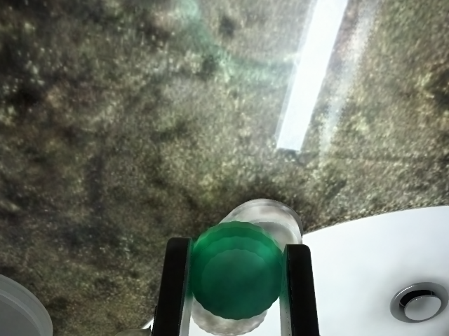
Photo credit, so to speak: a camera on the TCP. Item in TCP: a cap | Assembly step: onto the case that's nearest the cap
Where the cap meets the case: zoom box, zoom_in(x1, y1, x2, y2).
zoom_in(90, 116, 310, 336)
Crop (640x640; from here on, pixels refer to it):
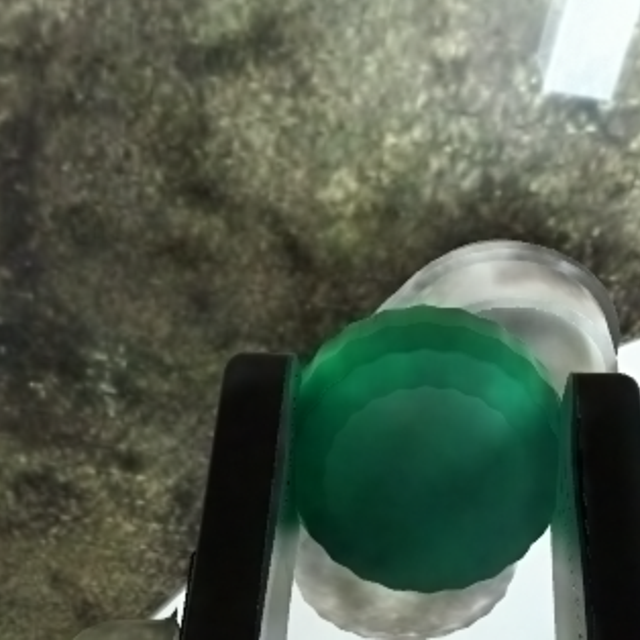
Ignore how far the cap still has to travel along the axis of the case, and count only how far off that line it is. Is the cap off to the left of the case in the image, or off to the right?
It's off to the left.
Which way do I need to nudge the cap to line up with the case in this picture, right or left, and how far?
Right, 10 mm
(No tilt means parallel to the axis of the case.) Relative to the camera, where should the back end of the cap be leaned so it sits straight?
Away from the camera
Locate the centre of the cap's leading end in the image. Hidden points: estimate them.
(424, 434)
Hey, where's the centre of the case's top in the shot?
(506, 387)
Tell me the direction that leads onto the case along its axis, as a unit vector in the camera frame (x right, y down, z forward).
[-0.01, -0.50, 0.87]
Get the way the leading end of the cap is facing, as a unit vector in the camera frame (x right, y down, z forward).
[0.01, -0.24, 0.97]
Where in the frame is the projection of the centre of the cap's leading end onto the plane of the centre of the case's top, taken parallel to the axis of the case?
(422, 389)
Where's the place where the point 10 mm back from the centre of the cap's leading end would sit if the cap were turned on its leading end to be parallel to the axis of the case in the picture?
(428, 501)
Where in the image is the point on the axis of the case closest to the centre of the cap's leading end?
(513, 431)
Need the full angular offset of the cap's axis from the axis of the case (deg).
16
